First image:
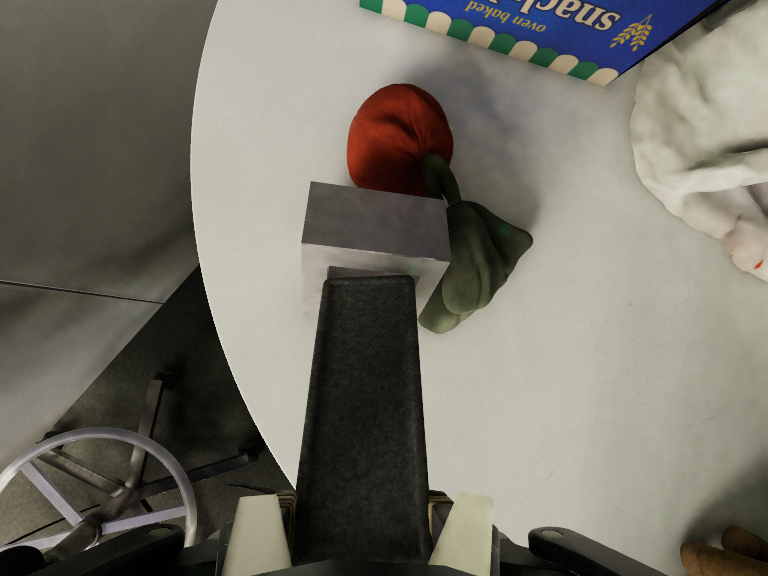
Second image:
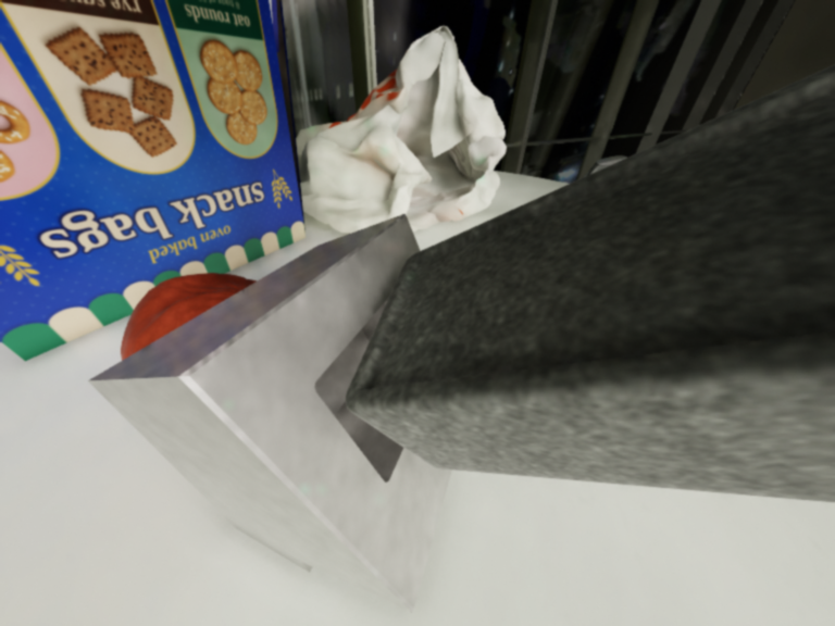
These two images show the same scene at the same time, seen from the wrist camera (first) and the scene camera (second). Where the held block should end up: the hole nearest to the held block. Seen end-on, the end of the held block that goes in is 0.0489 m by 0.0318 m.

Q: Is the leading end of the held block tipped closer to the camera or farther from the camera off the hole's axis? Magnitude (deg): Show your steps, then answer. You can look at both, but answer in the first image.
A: If it were straight, the held block would be seen about 59° from end-on
It's seen about 52° from end-on
Its rear end leans 59 - 52 = 7° closer to the camera, so its leading end points farther from the camera
=> Farther, 7°
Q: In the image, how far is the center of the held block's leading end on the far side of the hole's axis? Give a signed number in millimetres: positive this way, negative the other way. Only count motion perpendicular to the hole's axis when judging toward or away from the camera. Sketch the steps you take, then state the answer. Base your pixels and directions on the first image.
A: The first image: leading end at x=371, y=293, hole at x=370, y=287
The second image: leading end at x=414, y=352, hole at x=401, y=362
Let g be the gap along the axis, d the offset away from the first image's camera, and s the offset to the right in the first image
s ≈ 0.5 mm
In the first image it looks 3.4 mm out along the axis: 0.85 g + 0.52 d = 3.4
In the second image it looks -2.5 mm across the axis (down is positive): 0.67 d - 0.75 s = -2.5
Solving: g = 5.9 mm, d = -3.2 mm
=> -3.2
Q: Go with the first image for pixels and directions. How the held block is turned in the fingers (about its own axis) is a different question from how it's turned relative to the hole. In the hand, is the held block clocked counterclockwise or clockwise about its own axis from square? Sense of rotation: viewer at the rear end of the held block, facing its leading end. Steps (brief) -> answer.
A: Across its leading end, its midline runs from x=331, y=294 to x=411, y=291
Square in the fingers, that would run from x=330, y=292 to x=411, y=294
So it's rolled about 6° counterclockwise
=> Counterclockwise
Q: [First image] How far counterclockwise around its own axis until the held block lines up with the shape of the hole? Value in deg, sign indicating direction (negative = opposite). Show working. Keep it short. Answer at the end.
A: Across its leading end, its midline runs from x=331, y=294 to x=411, y=291
Matched to the hole, that would run from x=330, y=288 to x=410, y=297
So it's rolled about 14° counterclockwise
=> -14
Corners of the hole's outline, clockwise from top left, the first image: x=327, y=265, x=421, y=275, x=406, y=305, x=324, y=297
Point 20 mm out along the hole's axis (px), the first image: x=369, y=318
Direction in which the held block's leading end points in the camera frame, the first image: [0.00, -0.77, 0.63]
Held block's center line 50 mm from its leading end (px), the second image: x=644, y=306
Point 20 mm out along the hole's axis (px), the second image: x=467, y=359
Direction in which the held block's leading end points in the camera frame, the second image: [-0.79, 0.23, 0.56]
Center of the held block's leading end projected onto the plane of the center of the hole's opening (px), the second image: x=396, y=353
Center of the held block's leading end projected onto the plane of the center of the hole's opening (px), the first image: x=371, y=284
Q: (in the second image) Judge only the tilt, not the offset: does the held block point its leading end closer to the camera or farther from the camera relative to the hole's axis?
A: Farther
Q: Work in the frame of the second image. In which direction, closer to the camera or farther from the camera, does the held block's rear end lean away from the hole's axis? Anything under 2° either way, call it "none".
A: Closer
